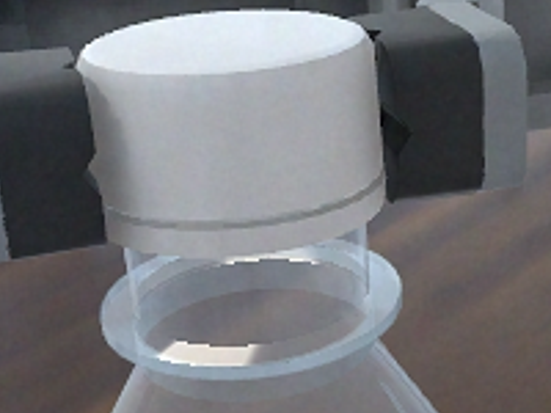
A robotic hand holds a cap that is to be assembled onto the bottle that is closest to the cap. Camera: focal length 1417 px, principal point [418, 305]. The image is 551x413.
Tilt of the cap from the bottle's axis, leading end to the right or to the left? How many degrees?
0°

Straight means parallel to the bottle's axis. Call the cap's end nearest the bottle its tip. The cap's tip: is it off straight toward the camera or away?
Toward, by 4°.

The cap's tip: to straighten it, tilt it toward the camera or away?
Away, by 4°.

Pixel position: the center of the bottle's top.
[251, 289]

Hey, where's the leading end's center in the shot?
[241, 206]

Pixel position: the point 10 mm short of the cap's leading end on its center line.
[232, 116]

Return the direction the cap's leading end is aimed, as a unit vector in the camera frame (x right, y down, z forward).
[0.04, 0.92, 0.39]

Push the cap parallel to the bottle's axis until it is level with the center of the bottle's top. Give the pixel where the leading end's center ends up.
[250, 288]

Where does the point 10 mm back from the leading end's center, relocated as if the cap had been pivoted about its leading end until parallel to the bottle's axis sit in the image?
[231, 118]
